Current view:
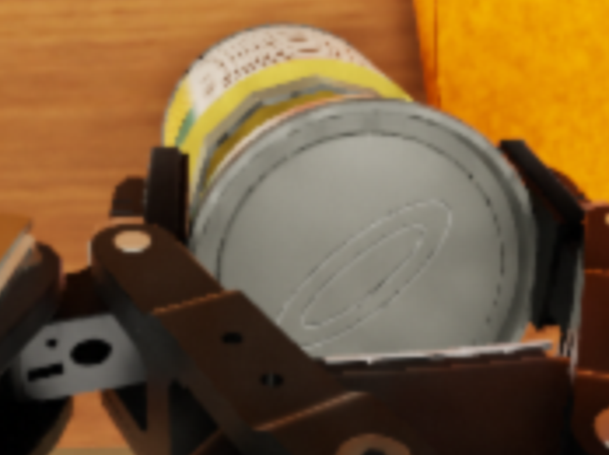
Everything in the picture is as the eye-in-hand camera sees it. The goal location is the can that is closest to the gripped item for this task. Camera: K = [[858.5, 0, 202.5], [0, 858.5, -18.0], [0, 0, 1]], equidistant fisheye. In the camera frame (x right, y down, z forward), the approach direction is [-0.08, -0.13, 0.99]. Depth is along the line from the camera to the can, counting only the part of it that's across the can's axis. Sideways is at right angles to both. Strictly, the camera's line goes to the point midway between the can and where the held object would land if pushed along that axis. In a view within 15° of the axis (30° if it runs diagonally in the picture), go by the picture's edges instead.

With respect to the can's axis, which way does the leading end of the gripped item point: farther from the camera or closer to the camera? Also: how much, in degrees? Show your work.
If it were straight, the gripped item would be seen about 30° from end-on
It's seen about 19° from end-on
Its rear end leans 30 - 19 = 11° closer to the camera, so its leading end points farther from the camera
So: 11 degrees farther

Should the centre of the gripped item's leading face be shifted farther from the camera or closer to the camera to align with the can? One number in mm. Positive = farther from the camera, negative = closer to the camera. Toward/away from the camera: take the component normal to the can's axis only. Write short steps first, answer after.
Leading end at (353, 262), can at (317, 207)
Gap along the axis ≈ 30.1 mm
Pushed straight on, it lands at (320, 202)
Its miss has a component of 2.7 px closer to the camera
Scale that way ≈ 4.08 px/mm
Offset = 2.7 / 4.08 = 0.7 mm
So: 0.7

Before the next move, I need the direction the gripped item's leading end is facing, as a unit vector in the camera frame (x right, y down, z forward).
[-0.01, 0.05, 1.00]

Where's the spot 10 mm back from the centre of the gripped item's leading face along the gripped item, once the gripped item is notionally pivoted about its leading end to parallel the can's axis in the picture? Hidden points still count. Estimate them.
(367, 286)

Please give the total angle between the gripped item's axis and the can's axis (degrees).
12
